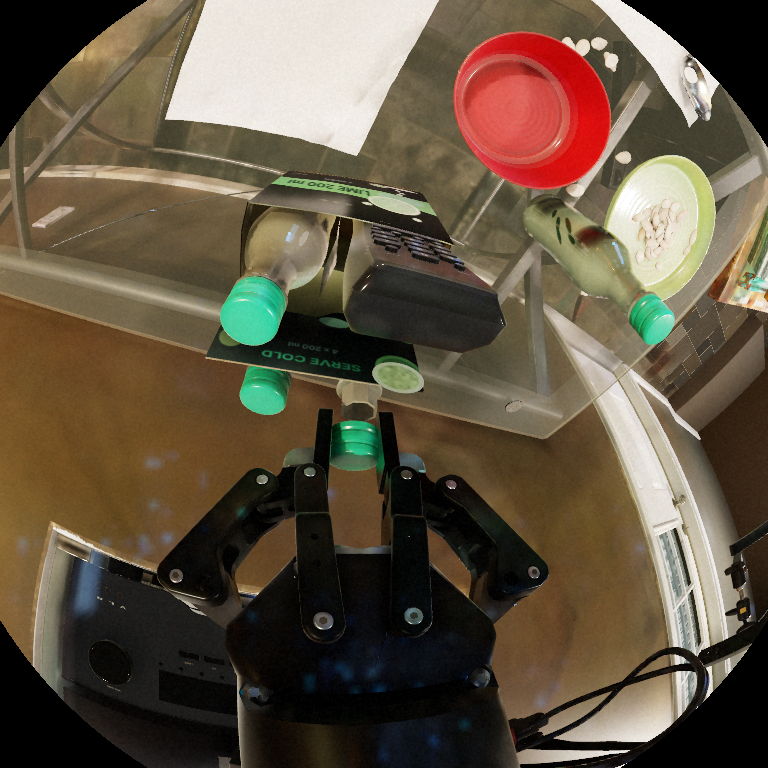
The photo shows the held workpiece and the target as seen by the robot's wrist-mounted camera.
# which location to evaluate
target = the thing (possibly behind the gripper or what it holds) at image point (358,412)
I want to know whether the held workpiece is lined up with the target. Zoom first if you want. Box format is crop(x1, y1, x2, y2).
crop(310, 380, 410, 480)
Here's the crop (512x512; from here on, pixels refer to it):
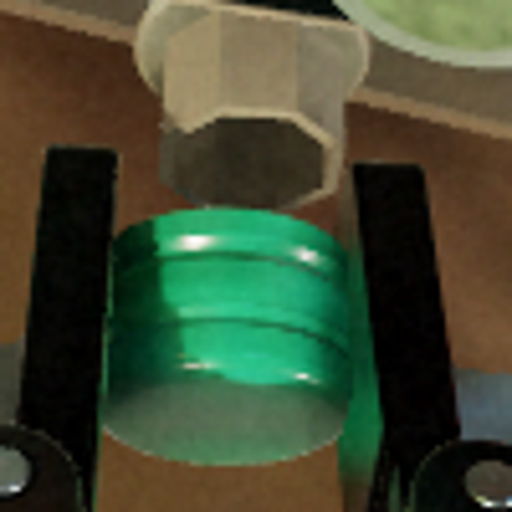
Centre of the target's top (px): [250, 164]
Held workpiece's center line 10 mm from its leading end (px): [224, 360]
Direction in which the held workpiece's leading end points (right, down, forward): [-0.04, -0.80, 0.59]
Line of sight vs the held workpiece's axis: 62.5 degrees
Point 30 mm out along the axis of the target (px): [248, 421]
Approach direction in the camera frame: [-0.04, -0.75, 0.66]
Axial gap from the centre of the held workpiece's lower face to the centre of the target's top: 13.6 mm
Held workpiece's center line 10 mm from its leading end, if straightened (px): [223, 356]
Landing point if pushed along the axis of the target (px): [228, 158]
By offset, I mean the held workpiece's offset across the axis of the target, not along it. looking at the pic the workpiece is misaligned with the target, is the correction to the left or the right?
to the right
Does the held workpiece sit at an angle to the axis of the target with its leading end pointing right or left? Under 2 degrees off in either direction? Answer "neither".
neither
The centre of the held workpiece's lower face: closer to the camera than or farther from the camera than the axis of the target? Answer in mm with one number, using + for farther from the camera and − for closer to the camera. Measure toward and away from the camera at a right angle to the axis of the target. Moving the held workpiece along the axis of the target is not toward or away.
-1.0
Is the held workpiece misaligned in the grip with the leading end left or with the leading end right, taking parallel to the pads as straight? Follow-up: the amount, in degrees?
0.3 degrees left
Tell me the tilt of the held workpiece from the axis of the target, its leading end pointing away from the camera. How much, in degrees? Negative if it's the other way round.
-4.7
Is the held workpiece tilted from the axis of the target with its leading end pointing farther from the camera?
No
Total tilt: 4.8 degrees
